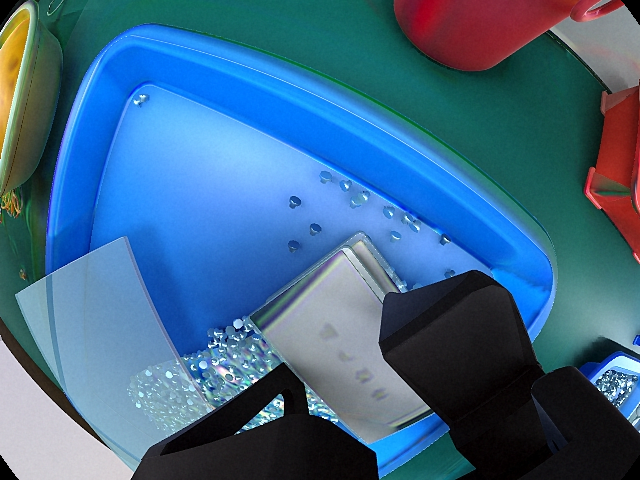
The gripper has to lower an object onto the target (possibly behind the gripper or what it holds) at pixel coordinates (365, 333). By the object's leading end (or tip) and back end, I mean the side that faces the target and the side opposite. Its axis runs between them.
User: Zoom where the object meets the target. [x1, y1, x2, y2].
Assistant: [220, 160, 540, 480]
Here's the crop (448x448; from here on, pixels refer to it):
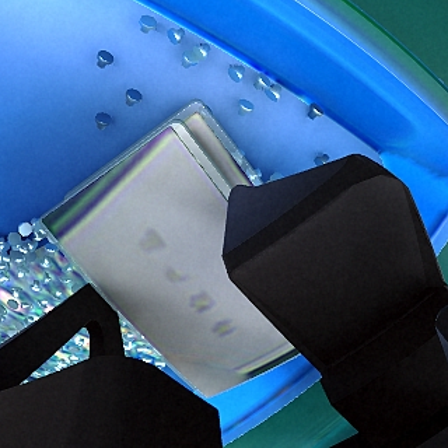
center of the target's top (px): (203, 243)
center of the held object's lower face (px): (196, 287)
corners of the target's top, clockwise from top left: (58, 199), (198, 95), (325, 271), (202, 342)
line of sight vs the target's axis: 33°
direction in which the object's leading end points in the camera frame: [0.15, -0.11, 0.98]
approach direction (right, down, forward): [0.08, -0.22, 0.97]
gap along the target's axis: 22 mm
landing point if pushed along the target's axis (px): (193, 251)
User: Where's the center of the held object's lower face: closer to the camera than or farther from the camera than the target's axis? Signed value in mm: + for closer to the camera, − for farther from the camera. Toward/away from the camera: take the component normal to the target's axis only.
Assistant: -3
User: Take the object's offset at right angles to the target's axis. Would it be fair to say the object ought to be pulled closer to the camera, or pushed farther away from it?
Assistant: pulled
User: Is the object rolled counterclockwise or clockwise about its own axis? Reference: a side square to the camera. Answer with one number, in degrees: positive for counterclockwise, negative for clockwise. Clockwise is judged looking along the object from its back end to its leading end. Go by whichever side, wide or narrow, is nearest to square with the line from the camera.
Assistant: 36
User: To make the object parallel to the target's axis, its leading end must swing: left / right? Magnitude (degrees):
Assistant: left, 3°
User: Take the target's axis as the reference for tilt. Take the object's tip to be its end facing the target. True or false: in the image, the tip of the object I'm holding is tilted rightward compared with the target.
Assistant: True
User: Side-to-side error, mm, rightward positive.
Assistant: -4 mm
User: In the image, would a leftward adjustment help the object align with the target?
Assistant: No
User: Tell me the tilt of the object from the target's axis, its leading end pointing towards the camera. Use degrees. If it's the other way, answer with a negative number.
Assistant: -7
